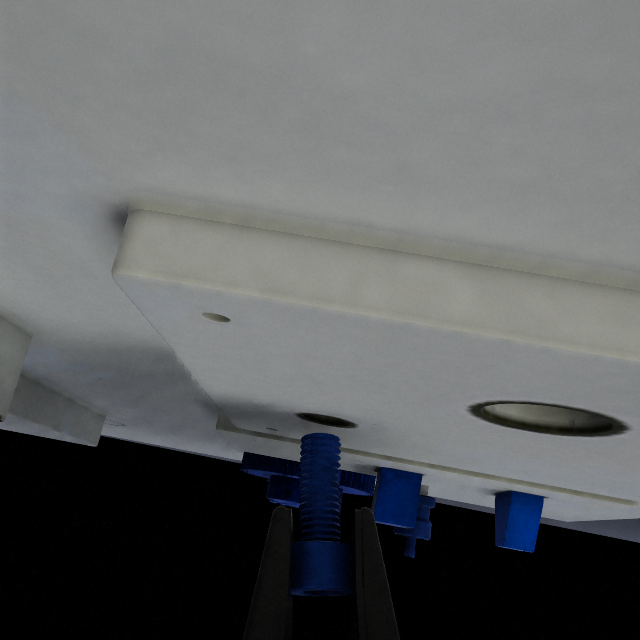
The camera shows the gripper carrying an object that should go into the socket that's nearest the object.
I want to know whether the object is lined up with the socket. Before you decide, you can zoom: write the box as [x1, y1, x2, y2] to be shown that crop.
[140, 360, 410, 630]
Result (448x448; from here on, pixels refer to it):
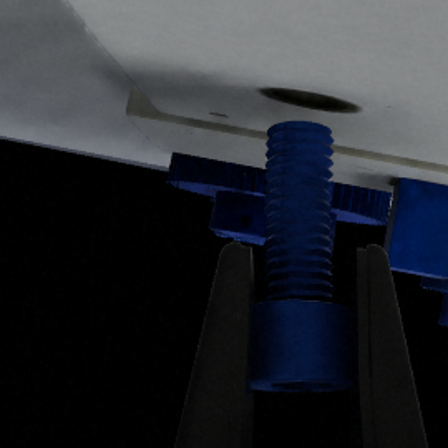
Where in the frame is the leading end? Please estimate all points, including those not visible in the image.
(300, 131)
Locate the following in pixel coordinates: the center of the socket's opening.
(309, 100)
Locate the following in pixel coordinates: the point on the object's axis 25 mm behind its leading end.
(300, 356)
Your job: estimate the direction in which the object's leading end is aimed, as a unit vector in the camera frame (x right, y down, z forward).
[0.00, -0.88, 0.47]
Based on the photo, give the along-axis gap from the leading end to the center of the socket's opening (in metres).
0.0041 m
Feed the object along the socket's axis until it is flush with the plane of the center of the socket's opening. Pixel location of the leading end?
(306, 96)
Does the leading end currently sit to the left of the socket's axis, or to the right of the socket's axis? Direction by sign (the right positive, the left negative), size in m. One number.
-0.0005
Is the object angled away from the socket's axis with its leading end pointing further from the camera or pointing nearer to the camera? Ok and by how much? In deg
further, 11°
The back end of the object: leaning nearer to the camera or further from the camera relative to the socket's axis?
nearer
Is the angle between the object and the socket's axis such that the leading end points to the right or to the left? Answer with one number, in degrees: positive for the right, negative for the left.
-10
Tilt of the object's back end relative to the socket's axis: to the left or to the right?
right
